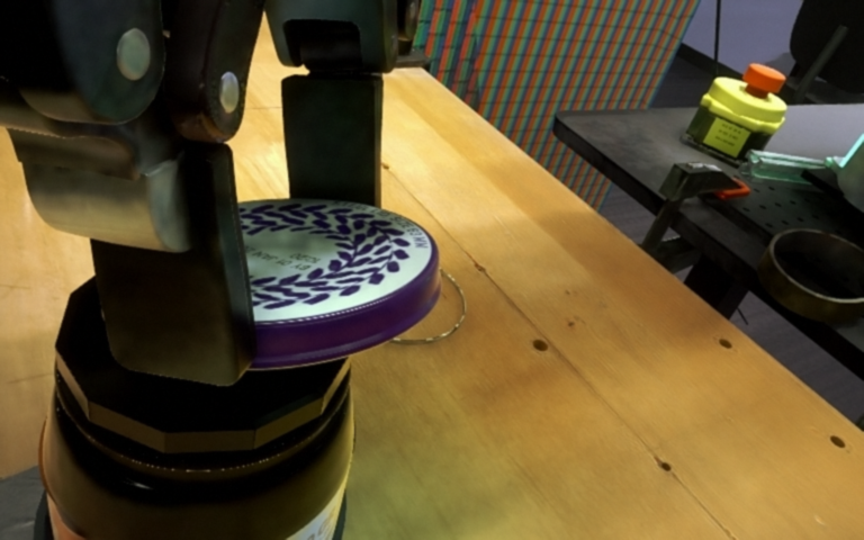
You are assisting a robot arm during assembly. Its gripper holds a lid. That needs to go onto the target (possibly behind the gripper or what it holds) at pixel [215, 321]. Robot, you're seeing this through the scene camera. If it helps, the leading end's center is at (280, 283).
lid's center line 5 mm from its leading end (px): (279, 261)
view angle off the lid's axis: 65°
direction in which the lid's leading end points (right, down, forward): [-0.02, 0.91, 0.40]
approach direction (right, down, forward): [-0.23, 0.78, 0.58]
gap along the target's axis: 11.7 mm
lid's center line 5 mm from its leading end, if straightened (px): (283, 264)
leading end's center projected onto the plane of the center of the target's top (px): (275, 324)
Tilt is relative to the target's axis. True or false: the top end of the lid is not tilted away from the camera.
False
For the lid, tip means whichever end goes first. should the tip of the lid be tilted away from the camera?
yes
